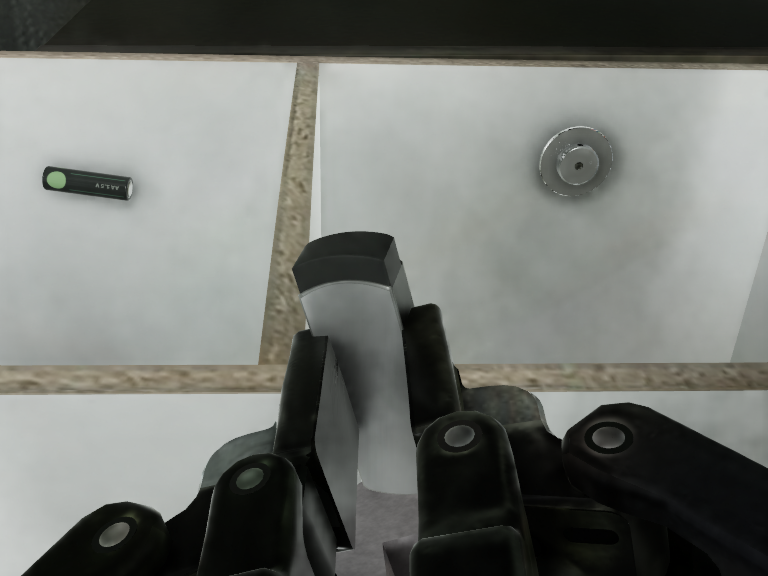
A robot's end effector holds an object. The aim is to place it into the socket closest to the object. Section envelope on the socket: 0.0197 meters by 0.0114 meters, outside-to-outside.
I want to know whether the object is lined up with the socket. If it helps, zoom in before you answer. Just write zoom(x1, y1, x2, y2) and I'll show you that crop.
zoom(240, 136, 680, 576)
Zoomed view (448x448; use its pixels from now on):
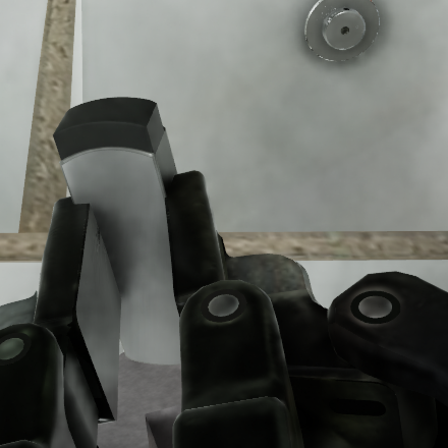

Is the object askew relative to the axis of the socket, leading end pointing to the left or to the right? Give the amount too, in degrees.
Left, 0.9 degrees

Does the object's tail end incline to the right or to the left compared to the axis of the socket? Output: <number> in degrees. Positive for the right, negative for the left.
0.9

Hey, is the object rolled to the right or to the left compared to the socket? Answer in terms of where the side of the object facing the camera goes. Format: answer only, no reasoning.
Left

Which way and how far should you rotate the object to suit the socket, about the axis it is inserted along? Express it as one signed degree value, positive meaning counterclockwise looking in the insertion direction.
+19.3°

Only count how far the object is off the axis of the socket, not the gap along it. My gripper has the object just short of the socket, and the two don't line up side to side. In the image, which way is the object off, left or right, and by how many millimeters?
Right, 1.5 mm

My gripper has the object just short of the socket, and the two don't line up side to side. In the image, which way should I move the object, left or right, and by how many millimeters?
Left, 1.5 mm

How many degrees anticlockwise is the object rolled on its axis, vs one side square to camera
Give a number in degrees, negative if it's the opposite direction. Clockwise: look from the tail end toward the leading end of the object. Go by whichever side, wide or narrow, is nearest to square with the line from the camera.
-23.6

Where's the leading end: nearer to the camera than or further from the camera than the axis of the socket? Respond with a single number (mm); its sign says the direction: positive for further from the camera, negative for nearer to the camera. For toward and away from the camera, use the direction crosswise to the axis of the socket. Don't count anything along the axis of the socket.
-4.4

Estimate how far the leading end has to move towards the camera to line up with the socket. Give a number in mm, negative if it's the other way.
-4.4

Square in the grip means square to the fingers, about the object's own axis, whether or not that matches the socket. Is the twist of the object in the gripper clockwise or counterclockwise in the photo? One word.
clockwise

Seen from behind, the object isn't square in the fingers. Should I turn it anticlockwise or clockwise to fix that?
anticlockwise

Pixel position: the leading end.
(174, 349)

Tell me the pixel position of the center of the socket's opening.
(190, 422)

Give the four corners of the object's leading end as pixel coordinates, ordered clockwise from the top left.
(143, 334), (214, 333), (207, 366), (133, 366)

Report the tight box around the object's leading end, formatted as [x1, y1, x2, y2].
[133, 333, 214, 366]

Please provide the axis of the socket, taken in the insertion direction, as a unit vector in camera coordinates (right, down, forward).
[0.25, 0.83, 0.51]

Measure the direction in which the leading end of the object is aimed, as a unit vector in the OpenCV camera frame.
[0.24, 0.84, 0.50]

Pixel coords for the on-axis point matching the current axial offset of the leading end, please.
(162, 337)

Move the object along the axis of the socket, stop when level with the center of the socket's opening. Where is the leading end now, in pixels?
(202, 435)
